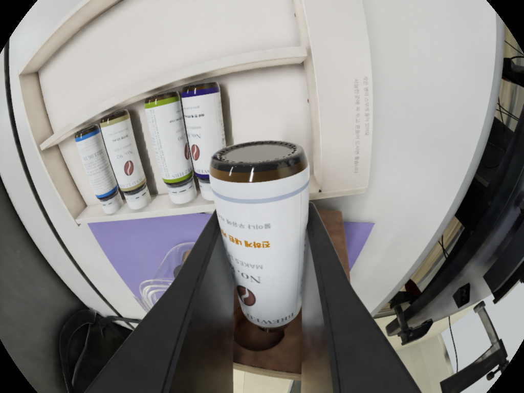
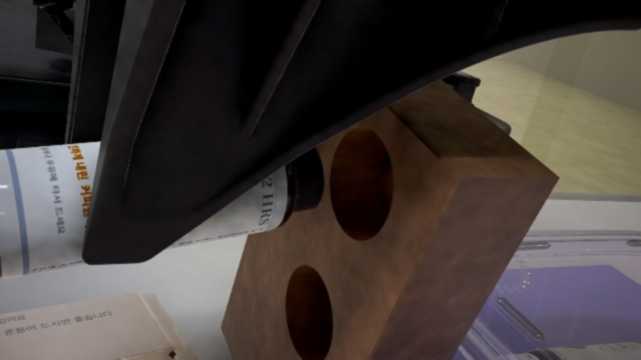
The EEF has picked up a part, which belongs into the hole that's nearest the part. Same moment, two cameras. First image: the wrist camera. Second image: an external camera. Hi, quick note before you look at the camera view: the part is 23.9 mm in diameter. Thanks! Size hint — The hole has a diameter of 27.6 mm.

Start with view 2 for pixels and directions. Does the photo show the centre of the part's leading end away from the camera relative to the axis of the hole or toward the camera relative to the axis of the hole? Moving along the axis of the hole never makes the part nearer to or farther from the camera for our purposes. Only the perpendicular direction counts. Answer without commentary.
away
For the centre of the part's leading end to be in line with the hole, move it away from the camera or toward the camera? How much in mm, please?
toward, 6.3 mm
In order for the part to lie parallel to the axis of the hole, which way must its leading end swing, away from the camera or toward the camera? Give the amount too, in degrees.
toward, 0.9 deg
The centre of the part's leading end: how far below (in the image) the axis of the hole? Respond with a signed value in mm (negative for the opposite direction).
-2.5
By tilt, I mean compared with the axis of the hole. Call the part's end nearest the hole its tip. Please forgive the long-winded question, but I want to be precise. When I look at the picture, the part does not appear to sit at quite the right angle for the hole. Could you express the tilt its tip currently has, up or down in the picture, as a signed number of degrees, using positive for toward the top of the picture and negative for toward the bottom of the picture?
+6.9°
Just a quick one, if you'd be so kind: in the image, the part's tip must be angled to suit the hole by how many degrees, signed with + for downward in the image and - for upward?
+6.9°
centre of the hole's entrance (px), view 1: (257, 324)
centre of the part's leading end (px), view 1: (272, 315)
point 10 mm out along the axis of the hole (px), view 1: (257, 316)
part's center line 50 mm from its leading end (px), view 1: (263, 221)
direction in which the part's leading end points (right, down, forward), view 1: [0.08, 0.89, 0.46]
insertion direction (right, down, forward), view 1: [0.02, 0.84, 0.55]
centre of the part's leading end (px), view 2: (305, 173)
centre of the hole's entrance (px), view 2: (358, 184)
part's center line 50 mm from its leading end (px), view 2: (88, 202)
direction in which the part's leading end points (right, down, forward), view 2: [0.85, -0.12, 0.51]
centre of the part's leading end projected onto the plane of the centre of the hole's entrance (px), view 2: (344, 174)
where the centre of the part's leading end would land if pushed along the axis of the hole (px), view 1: (272, 324)
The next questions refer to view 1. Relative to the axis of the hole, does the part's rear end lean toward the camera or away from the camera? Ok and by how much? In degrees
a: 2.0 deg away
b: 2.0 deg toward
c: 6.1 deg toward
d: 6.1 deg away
d
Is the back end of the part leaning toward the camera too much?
No
